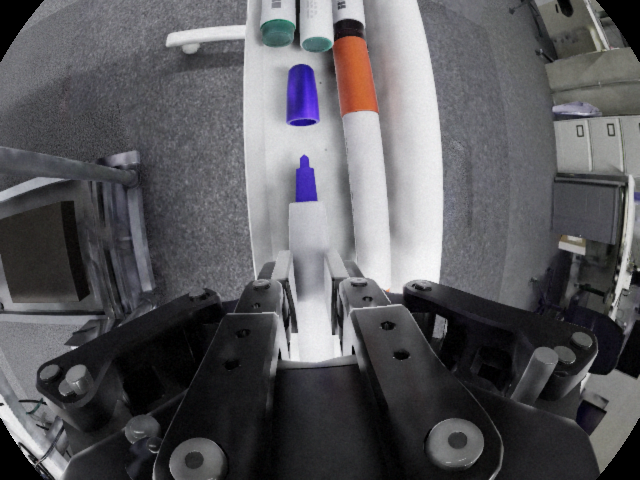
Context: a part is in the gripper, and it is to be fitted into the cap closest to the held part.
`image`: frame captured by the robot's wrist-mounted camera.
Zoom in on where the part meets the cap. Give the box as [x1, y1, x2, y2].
[230, 90, 360, 220]
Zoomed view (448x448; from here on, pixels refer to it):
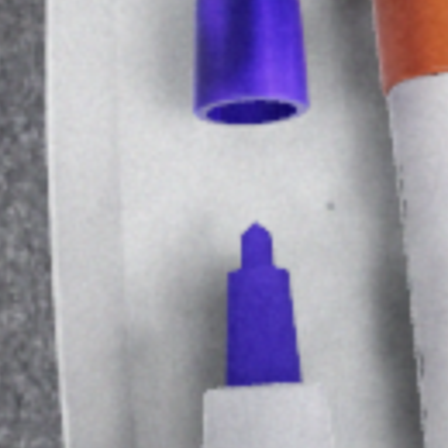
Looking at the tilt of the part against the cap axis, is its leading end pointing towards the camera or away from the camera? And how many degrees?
away, 6°
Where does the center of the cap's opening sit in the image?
(251, 112)
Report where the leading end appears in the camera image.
(255, 220)
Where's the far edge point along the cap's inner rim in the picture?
(252, 123)
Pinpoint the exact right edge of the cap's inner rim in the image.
(297, 110)
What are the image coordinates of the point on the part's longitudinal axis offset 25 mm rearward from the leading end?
(265, 410)
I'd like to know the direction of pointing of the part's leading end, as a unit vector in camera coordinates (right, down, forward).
[-0.06, -0.99, -0.10]
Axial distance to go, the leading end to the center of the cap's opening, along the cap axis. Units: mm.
14.7 mm
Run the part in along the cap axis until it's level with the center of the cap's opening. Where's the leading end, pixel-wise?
(250, 113)
